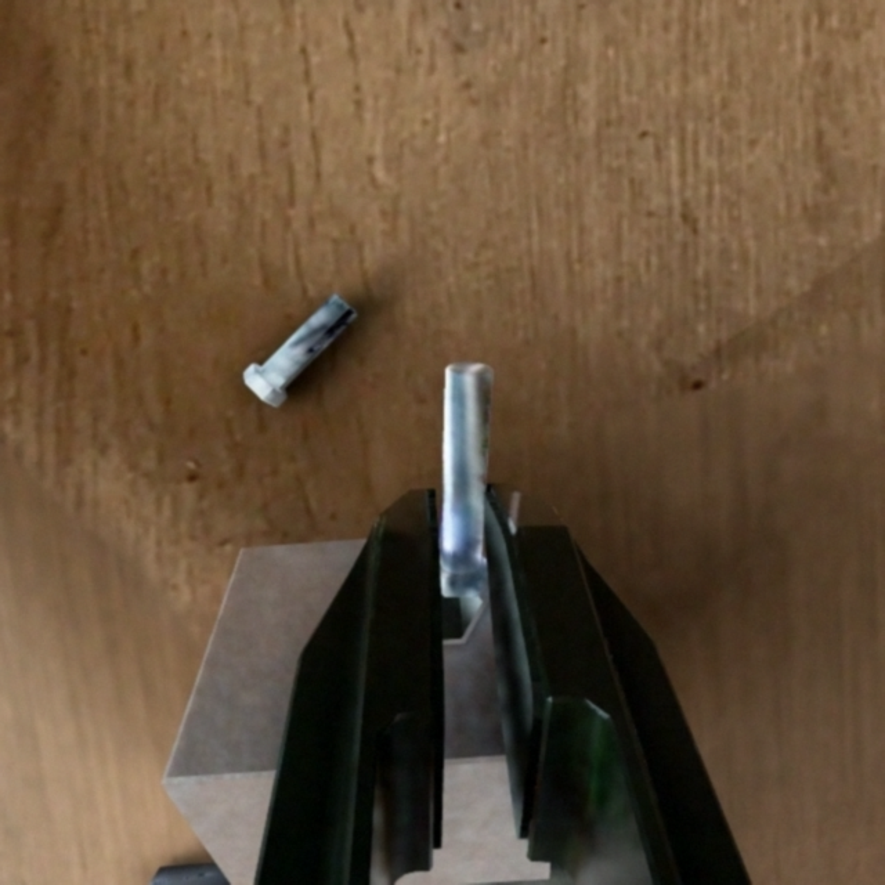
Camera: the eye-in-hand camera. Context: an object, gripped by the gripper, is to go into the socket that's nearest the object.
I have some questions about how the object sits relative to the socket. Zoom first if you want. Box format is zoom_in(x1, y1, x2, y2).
zoom_in(300, 330, 680, 710)
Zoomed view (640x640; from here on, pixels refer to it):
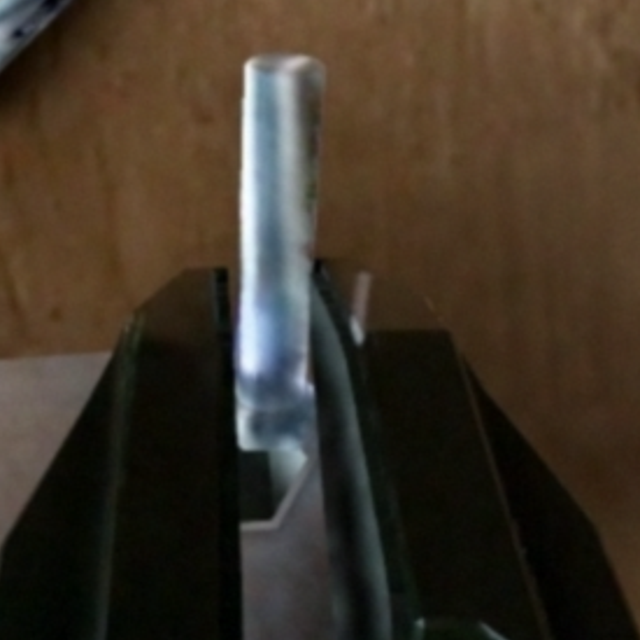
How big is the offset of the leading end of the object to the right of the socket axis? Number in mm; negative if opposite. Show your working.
Leading end at (268, 423), socket at (228, 463)
Gap along the axis ≈ 2.6 mm
Pushed straight in, it lands at (269, 439)
Its miss has a component of 43.1 px to the right
Scale that way ≈ 9.09 px/mm
Offset = 43.1 / 9.09 = 4.7 mm
Final answer: 4.7
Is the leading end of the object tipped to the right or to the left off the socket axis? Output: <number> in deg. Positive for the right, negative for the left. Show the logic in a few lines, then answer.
Leading end at (268, 423)
30 mm back along its center line: (281, 168)
If it were straight, that would be at (248, 202)
The difference has a component of 39.1 px to the right
At about 10.46 px/mm, that's 39.1 / 10.46 = 3.7 mm
Its tail end leans asin(3.7 / 30) = 7° that way, so its leading end points to the left
Final answer: -7
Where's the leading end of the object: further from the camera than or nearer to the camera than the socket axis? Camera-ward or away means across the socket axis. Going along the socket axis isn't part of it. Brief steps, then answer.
Leading end at (268, 423), socket at (228, 463)
Gap along the axis ≈ 2.6 mm
Pushed straight in, it lands at (269, 439)
Its miss has a component of 18.6 px further from the camera
Scale that way ≈ 7.16 px/mm
Offset = 18.6 / 7.16 = 2.6 mm
Final answer: further
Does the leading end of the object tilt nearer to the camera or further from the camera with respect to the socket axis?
nearer
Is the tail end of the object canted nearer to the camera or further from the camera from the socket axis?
further
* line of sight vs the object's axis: 55°
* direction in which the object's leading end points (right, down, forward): [-0.03, 0.92, 0.39]
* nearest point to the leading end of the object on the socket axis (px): (226, 447)
